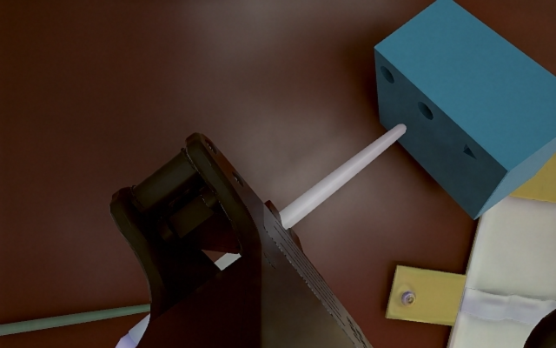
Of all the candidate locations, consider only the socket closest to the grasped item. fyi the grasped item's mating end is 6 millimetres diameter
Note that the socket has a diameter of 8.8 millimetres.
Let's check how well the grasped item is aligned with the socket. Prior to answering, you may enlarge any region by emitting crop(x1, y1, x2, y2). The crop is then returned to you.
crop(320, 70, 460, 210)
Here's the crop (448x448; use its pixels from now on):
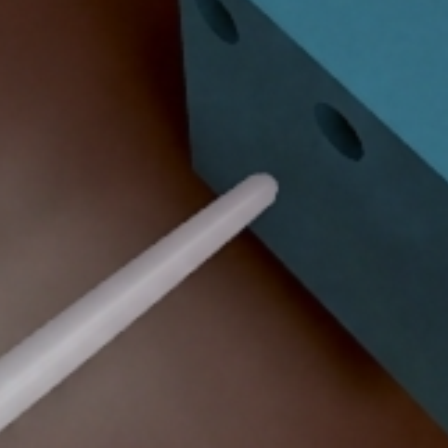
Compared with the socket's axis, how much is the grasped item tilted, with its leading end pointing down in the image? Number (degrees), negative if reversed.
-2
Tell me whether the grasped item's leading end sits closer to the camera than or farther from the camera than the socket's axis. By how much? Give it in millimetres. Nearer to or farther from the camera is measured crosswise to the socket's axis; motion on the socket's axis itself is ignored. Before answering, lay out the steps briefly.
Leading end at (270, 181), socket at (338, 131)
Gap along the axis ≈ 7.8 mm
Pushed straight in, it lands at (319, 145)
Its miss has a component of 23.6 px farther from the camera
Scale that way ≈ 2.94 px/mm
Offset = 23.6 / 2.94 = 8.0 mm
Answer: 8.0 mm farther
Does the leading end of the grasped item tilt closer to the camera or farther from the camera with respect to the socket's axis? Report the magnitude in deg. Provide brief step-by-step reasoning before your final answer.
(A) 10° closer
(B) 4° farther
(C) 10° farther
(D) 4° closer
If it were straight, the grasped item would be seen about 72° from end-on
It's seen about 68° from end-on
Its tail end leans 72 - 68 = 4° closer to the camera, so its leading end points farther from the camera
Answer: B
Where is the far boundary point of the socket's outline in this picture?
(327, 139)
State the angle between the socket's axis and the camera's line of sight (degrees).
69
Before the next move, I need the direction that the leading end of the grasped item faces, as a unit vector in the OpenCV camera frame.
[0.79, -0.61, 0.08]
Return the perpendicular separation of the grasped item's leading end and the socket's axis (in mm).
8.0
